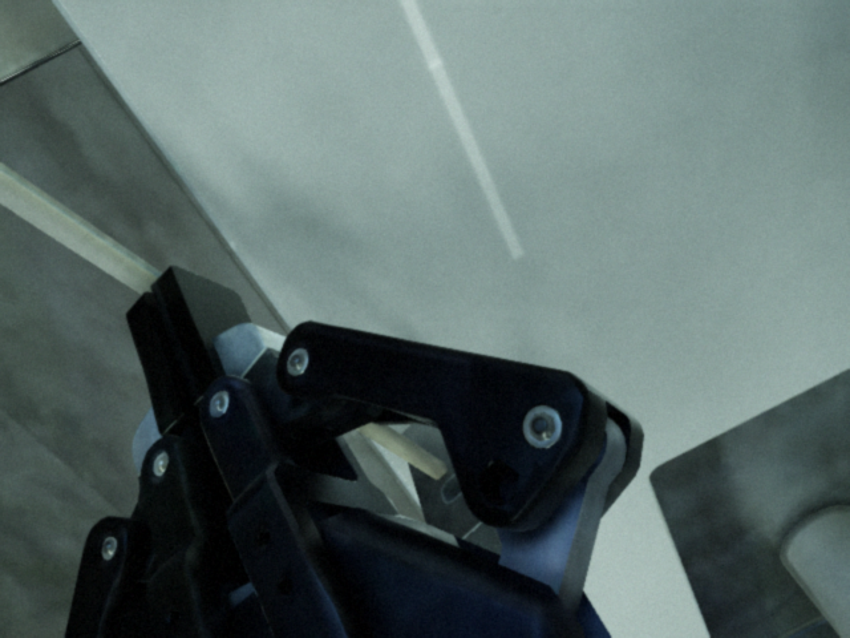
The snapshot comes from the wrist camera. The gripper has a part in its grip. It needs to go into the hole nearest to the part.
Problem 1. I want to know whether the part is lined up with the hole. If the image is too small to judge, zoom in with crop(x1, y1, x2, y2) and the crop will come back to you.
crop(370, 410, 510, 550)
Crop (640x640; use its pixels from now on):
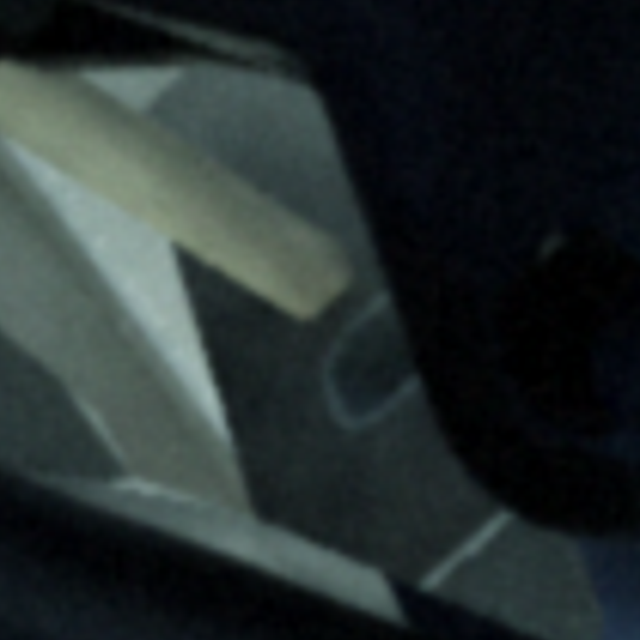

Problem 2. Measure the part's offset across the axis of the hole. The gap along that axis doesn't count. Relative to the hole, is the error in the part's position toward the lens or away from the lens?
Away from the lens

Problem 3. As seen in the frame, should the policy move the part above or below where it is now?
Below

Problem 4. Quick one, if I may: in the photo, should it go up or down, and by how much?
Down, 2.3 mm
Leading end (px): (319, 281)
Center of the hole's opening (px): (380, 355)
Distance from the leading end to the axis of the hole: 5.4 mm
